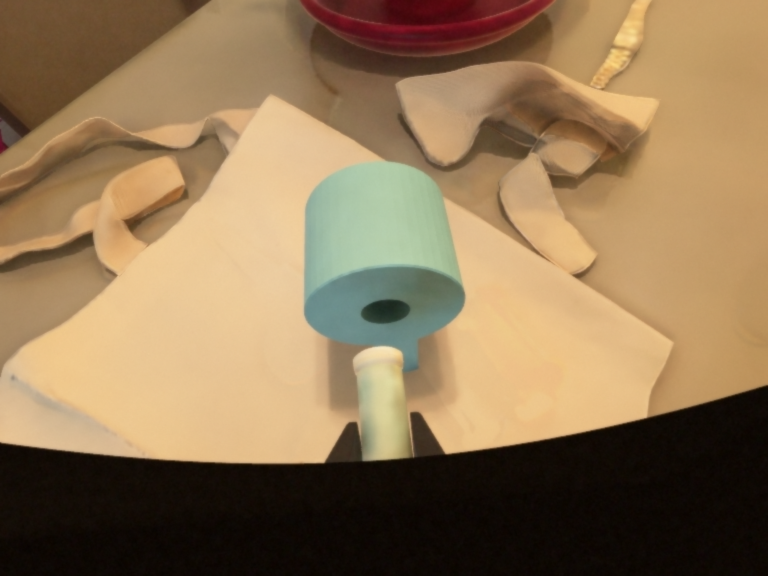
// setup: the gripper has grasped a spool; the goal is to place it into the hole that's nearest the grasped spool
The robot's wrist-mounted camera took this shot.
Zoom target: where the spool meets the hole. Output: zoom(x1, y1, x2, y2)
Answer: zoom(280, 290, 500, 510)
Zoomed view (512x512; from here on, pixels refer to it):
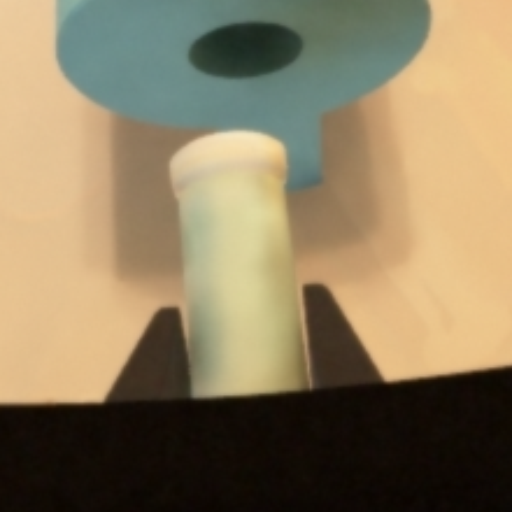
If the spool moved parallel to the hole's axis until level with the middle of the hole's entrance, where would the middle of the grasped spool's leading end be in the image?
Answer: [218, 60]
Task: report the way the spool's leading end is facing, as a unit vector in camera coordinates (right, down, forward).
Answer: [-0.10, -0.84, 0.54]
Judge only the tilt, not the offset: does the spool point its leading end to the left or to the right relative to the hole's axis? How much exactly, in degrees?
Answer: Left, 0.4 deg
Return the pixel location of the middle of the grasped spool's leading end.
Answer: [227, 153]
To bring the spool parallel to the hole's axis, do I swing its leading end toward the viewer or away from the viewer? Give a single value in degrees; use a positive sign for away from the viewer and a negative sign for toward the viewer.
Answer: -0.6
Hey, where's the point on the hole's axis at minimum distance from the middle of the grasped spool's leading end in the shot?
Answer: [255, 145]
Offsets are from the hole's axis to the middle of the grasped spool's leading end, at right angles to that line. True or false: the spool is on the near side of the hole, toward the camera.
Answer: False
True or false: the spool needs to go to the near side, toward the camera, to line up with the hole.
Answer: True
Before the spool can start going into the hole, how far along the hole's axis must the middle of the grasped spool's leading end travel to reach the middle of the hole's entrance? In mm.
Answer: 16.6 mm
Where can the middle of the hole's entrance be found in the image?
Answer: [245, 51]
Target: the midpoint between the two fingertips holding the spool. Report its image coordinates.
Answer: [244, 328]
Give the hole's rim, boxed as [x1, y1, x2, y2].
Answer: [188, 22, 302, 78]
